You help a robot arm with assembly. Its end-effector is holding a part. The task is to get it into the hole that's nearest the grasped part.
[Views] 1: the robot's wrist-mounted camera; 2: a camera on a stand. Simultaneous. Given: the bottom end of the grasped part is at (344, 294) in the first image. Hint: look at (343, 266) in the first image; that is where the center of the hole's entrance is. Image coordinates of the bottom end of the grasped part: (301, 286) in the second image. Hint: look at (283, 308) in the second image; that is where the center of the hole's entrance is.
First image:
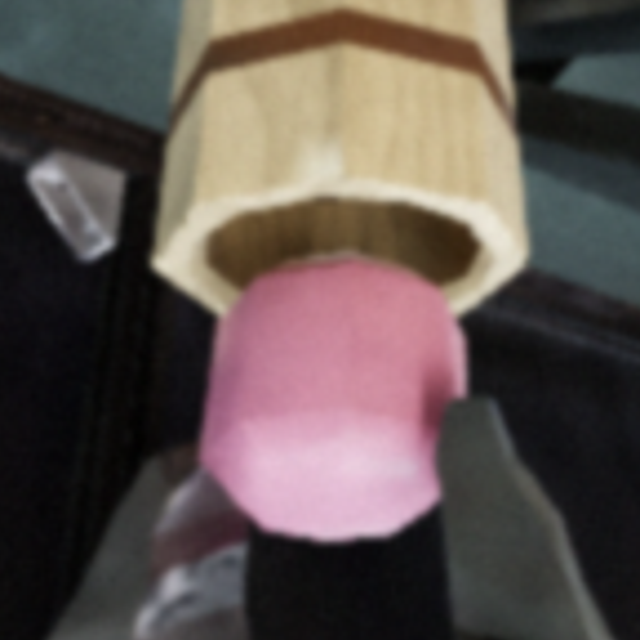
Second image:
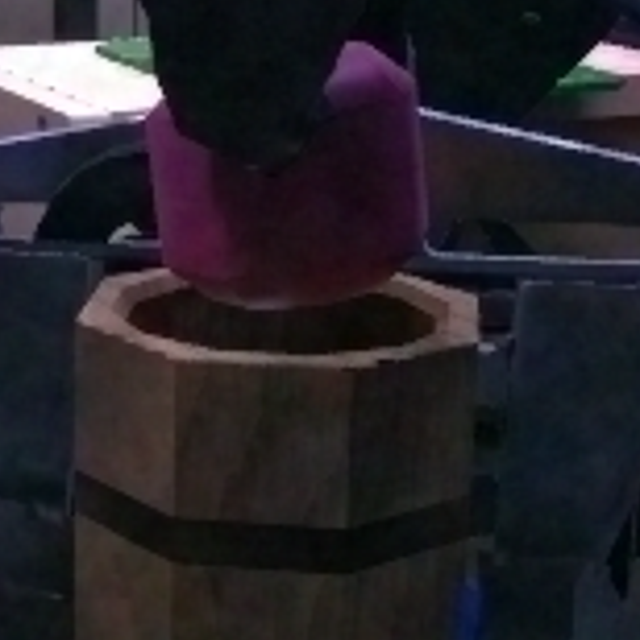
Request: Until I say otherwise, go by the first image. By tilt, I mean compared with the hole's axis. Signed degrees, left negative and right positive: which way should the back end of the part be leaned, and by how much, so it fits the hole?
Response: +2°
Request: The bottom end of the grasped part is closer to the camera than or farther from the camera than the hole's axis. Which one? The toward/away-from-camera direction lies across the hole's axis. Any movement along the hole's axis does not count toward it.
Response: farther
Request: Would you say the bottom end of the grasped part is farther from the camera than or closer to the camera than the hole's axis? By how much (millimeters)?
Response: farther, 2 mm
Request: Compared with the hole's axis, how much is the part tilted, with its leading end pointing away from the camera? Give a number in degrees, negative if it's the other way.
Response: 7
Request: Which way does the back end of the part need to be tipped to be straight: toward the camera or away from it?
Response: The back end needs to be tipped away from the camera.
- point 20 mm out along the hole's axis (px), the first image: (341, 437)
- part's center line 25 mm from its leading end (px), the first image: (332, 508)
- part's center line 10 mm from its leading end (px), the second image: (291, 195)
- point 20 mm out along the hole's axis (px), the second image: (287, 126)
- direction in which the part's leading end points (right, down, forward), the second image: [0.12, 0.97, 0.23]
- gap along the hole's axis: 3 mm
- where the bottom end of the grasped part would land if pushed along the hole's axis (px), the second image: (300, 310)
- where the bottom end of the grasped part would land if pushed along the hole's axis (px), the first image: (344, 273)
